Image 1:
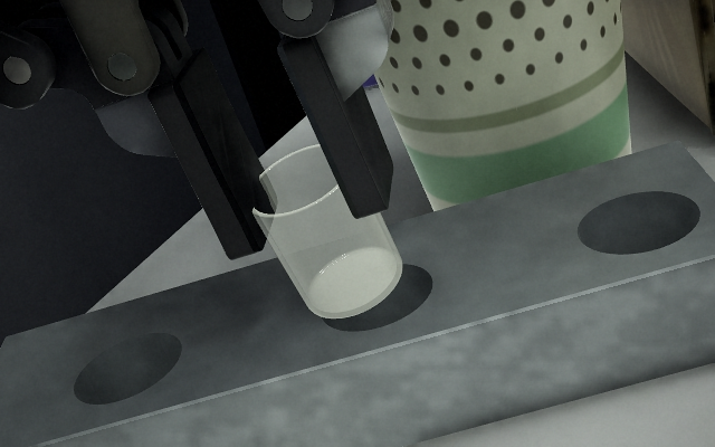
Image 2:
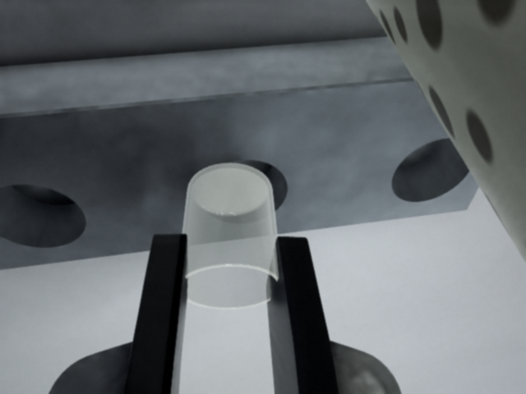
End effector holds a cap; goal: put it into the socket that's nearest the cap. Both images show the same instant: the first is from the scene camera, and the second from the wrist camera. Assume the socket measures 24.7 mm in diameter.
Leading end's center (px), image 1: (355, 283)
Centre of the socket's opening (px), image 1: (376, 296)
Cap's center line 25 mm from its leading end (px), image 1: (307, 193)
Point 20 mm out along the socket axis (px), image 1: (347, 215)
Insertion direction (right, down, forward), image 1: [0.29, 0.85, 0.44]
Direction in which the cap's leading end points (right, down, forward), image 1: [0.38, 0.75, 0.53]
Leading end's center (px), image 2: (230, 189)
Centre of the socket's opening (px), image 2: (244, 194)
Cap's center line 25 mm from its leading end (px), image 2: (230, 274)
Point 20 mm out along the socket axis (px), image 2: (254, 250)
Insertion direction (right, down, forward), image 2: [-0.15, -0.69, 0.70]
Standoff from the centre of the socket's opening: 2 mm
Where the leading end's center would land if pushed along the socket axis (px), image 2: (229, 184)
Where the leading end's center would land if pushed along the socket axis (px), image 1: (357, 291)
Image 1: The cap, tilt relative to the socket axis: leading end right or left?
Right
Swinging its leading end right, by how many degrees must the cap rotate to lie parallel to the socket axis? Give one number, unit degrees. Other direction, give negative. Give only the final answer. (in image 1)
-6.7
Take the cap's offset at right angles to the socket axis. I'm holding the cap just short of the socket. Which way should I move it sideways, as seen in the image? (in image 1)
Right.
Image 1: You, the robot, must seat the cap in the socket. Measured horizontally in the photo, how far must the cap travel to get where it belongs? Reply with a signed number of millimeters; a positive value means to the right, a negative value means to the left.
+3 mm
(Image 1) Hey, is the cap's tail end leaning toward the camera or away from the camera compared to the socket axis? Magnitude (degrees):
Toward, 6.6°
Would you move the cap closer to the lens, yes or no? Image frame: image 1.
Yes
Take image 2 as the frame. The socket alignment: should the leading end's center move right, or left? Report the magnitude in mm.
Right, 4 mm
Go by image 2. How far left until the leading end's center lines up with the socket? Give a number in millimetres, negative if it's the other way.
-4
